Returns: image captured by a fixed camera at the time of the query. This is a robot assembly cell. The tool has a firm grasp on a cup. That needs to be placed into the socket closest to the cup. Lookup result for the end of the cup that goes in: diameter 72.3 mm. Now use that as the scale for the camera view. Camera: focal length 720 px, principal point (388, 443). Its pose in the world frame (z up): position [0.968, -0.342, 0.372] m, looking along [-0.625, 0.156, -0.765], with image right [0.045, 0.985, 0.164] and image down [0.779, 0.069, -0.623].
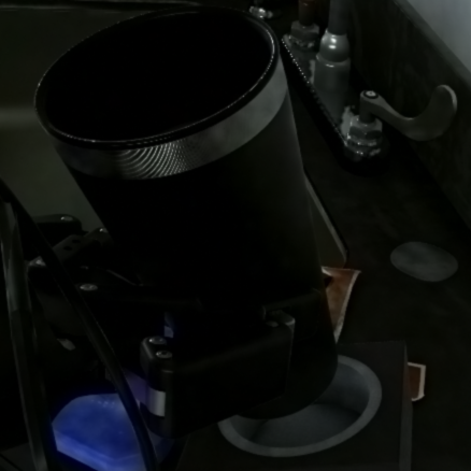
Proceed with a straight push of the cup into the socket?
Not yet. Tilt the cup's tail end 4.7° to the right and 14.1° further from the camera, pivoting on its leading end. Shift the cup 8.5 mm to the right and 15.7 mm nearer to the camera. Then push it straight in.

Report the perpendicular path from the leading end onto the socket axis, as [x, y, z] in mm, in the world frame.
[13.3, 10.7, 5.4]

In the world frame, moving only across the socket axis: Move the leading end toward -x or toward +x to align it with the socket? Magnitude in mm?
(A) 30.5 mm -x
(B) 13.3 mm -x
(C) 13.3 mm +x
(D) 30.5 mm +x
C

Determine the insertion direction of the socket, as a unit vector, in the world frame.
[0.18, 0.26, -0.95]

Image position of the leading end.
(275, 369)

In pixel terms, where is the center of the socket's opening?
(299, 400)

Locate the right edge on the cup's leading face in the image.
(336, 351)

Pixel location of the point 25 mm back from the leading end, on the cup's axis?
(262, 338)

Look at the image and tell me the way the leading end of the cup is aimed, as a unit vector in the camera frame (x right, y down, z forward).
[0.12, 0.55, 0.82]

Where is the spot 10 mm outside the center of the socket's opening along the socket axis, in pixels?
(295, 385)

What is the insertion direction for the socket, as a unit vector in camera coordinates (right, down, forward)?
[0.11, 0.75, 0.66]

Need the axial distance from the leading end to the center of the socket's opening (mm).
11.8

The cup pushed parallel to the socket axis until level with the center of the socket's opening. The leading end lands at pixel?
(279, 387)

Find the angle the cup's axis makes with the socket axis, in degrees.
14.8
